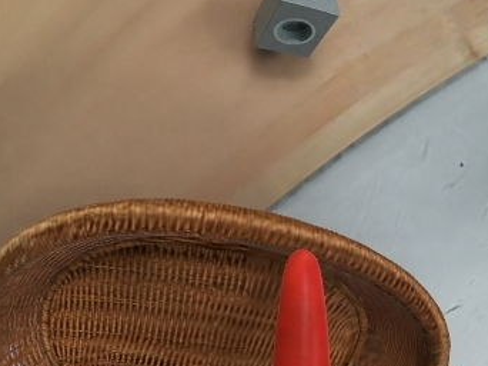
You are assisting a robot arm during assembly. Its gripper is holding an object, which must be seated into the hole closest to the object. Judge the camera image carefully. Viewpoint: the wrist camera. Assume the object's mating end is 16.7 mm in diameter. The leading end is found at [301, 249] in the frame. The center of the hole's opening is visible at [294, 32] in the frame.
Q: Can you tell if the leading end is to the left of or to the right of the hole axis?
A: left
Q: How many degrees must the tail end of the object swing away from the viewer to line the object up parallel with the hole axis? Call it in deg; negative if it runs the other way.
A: -9
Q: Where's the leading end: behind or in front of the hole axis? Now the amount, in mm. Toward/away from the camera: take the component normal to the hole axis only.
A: behind, 5.6 mm
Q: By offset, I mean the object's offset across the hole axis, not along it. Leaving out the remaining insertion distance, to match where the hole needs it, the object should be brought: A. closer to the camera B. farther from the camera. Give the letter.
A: A
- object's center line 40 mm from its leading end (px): [304, 335]
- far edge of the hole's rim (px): [295, 42]
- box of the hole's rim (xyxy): [276, 20, 312, 42]
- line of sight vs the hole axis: 45 deg
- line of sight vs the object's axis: 86 deg
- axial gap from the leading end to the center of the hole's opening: 128.6 mm
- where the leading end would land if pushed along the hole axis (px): [286, 38]
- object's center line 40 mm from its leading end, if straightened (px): [304, 336]
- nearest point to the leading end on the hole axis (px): [311, 246]
